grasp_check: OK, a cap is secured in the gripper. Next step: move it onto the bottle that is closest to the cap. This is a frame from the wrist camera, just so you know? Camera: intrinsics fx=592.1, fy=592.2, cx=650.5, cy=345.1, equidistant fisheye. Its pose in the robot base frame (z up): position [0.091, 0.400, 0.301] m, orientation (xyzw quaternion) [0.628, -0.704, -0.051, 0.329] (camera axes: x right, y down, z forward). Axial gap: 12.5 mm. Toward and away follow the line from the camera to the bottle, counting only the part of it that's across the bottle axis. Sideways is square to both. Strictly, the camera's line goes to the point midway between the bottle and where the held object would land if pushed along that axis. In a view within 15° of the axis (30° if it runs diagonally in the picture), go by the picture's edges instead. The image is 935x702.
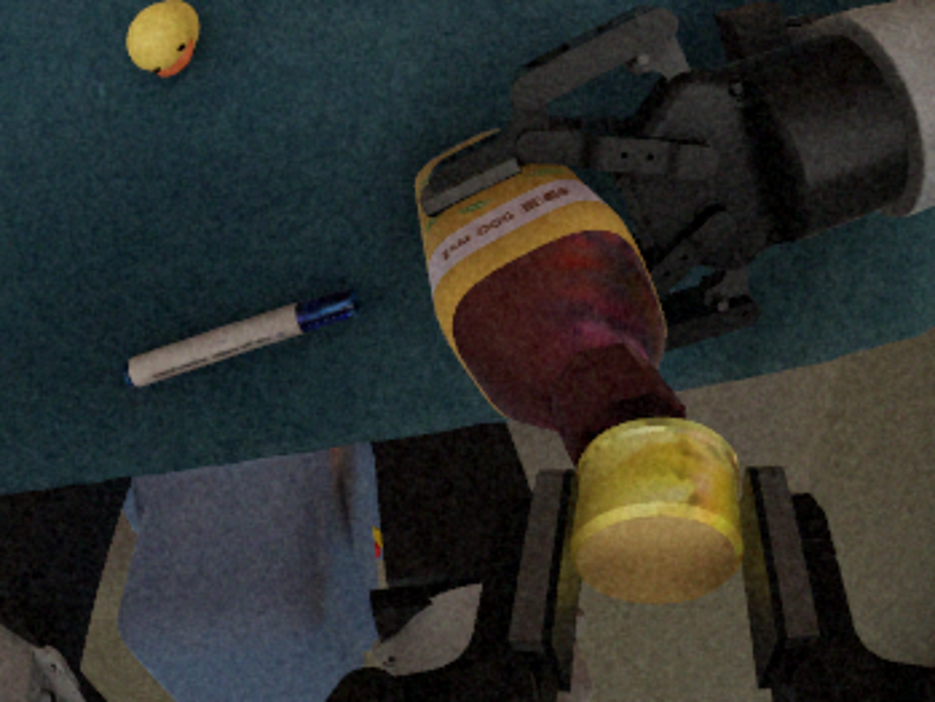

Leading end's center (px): (658, 476)
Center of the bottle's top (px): (631, 439)
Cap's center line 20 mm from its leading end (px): (659, 553)
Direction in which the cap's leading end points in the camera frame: [0.00, -0.54, 0.84]
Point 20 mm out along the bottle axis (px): (670, 500)
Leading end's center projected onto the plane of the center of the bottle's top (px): (635, 439)
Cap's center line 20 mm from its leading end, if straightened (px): (702, 545)
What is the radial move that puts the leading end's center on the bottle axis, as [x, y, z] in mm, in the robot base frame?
[0.3, 0.8, 0.0]
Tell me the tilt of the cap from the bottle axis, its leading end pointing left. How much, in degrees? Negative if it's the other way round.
-22
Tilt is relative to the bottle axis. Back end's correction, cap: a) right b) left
a
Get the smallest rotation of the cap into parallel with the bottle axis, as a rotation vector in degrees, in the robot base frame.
[24, 1, 0]
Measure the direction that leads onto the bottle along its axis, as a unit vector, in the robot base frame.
[0.00, 0.00, -1.00]
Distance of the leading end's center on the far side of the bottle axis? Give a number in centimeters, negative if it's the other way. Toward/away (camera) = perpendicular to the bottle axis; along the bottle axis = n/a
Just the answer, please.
0.06
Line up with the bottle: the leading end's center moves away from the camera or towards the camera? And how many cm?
Towards, 0.06 cm
